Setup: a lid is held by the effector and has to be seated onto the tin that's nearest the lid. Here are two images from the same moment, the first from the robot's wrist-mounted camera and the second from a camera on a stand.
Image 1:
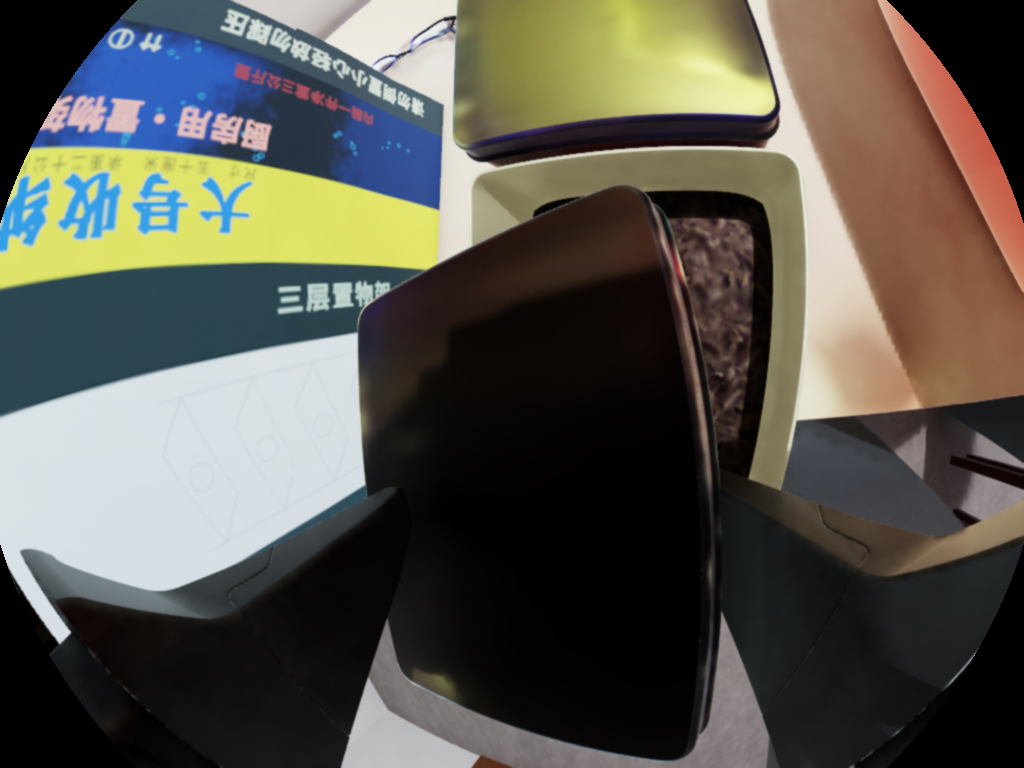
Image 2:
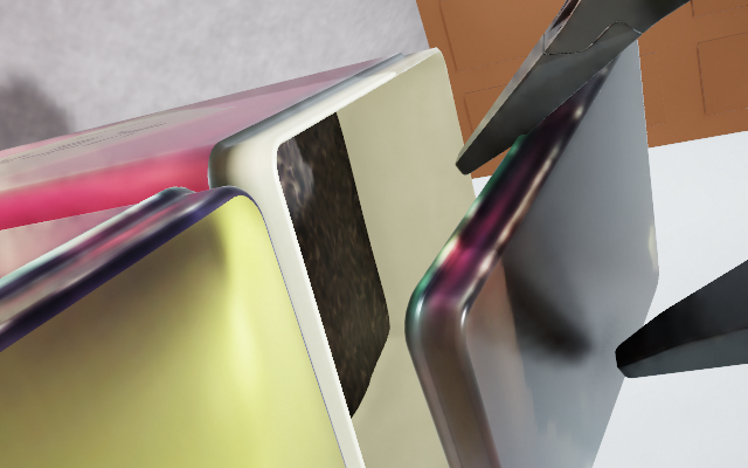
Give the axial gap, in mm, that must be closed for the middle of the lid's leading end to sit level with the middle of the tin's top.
22.6 mm

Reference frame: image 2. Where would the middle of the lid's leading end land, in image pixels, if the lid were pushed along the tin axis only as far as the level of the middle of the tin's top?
[466, 299]

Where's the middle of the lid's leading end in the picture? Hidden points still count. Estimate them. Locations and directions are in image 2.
[550, 289]

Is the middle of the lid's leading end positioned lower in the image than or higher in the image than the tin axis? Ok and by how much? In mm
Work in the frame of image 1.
lower, 25.5 mm

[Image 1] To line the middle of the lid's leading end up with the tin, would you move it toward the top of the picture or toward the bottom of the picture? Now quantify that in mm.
up, 25.5 mm

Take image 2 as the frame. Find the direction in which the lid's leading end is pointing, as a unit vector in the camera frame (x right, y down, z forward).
[-0.84, -0.07, 0.54]

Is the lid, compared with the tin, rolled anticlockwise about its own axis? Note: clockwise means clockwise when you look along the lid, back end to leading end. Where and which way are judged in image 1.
yes

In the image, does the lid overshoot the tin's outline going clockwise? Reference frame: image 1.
No.

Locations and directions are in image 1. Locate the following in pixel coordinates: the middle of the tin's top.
[623, 390]

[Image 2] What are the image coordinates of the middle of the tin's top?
[428, 266]

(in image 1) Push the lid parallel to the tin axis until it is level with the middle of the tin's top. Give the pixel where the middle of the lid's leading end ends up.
[549, 468]

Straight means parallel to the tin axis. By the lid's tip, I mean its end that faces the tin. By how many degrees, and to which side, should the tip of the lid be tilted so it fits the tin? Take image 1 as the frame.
8° to the left

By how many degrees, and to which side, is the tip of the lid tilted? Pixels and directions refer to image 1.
8° to the right

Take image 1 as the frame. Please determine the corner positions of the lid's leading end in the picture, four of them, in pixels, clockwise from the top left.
[380, 311], [659, 193], [706, 738], [421, 666]

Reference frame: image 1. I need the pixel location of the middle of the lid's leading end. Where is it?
[512, 506]

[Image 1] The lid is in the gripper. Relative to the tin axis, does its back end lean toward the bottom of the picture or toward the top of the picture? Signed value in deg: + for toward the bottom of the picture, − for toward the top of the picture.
-15

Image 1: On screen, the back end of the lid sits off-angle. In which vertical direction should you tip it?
Down

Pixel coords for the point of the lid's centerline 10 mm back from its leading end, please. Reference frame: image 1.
[486, 515]

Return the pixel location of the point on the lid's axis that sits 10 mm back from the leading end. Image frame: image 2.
[588, 293]

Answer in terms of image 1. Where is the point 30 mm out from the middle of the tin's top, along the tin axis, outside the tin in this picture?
[590, 429]

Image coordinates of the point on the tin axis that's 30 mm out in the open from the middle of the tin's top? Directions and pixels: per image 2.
[557, 249]

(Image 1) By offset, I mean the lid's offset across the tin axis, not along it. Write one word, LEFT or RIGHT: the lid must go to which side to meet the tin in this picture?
RIGHT
